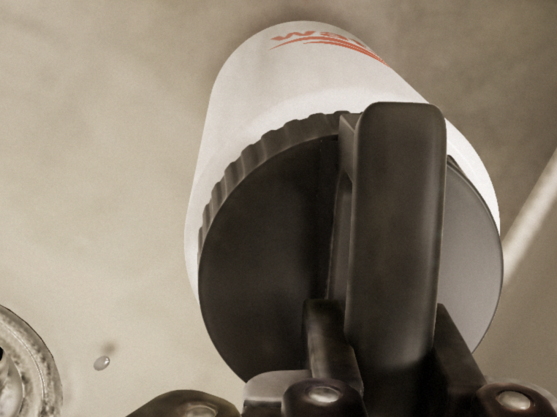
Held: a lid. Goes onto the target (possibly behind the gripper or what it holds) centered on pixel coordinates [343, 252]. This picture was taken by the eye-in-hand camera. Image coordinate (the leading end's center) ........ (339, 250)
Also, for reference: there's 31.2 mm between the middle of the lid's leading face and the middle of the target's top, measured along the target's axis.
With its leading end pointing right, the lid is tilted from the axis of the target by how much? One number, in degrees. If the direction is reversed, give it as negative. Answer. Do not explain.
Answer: -1
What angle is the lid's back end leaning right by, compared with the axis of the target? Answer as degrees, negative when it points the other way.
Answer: 1
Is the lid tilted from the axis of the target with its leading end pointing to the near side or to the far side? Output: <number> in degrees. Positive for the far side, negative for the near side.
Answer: -1
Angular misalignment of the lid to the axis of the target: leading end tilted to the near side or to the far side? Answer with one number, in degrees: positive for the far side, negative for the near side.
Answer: -1
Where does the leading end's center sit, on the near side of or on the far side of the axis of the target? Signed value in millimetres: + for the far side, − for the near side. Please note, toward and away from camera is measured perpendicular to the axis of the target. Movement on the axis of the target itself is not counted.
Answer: -13
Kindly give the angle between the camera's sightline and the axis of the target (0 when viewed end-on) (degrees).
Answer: 21°
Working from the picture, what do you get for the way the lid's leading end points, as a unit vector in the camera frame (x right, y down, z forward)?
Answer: [-0.03, -0.38, 0.93]
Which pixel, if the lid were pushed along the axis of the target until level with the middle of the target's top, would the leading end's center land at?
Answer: (328, 212)
